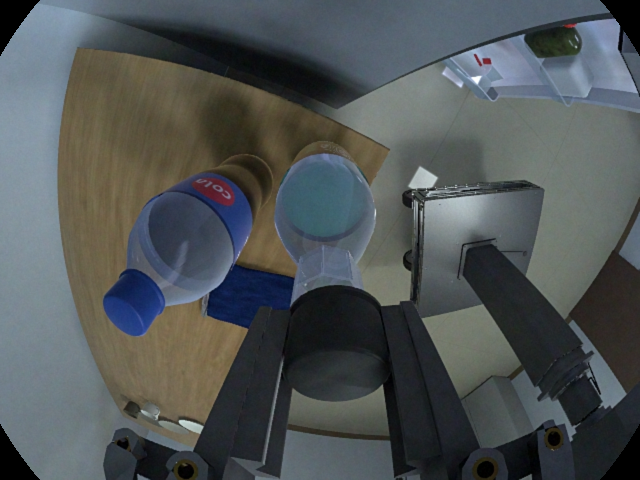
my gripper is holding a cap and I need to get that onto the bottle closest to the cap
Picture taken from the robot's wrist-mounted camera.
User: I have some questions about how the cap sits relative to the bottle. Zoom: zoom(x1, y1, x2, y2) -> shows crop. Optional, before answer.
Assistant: zoom(240, 270, 400, 430)
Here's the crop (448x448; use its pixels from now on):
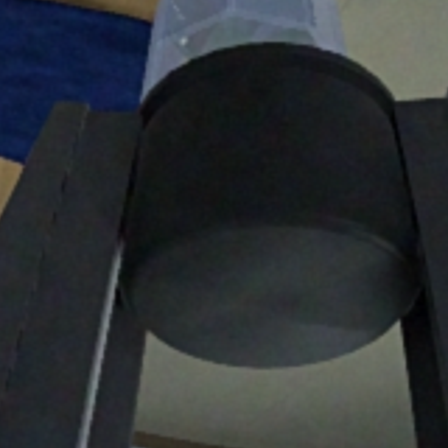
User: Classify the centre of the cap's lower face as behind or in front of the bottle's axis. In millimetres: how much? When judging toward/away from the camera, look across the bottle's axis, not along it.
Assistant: 2 mm behind
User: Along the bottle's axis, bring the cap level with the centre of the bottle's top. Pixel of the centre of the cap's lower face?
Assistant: (265, 102)
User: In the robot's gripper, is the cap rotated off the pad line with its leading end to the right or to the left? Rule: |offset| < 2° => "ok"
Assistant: ok
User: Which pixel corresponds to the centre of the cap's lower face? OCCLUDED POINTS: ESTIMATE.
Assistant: (267, 150)
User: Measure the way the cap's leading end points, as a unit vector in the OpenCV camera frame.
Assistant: [0.02, -0.45, 0.89]
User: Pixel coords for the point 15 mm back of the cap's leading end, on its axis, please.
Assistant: (270, 235)
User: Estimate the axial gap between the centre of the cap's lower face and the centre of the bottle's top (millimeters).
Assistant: 10
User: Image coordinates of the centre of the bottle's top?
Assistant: (244, 94)
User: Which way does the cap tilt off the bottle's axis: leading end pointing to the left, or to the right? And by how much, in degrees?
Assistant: 1° right
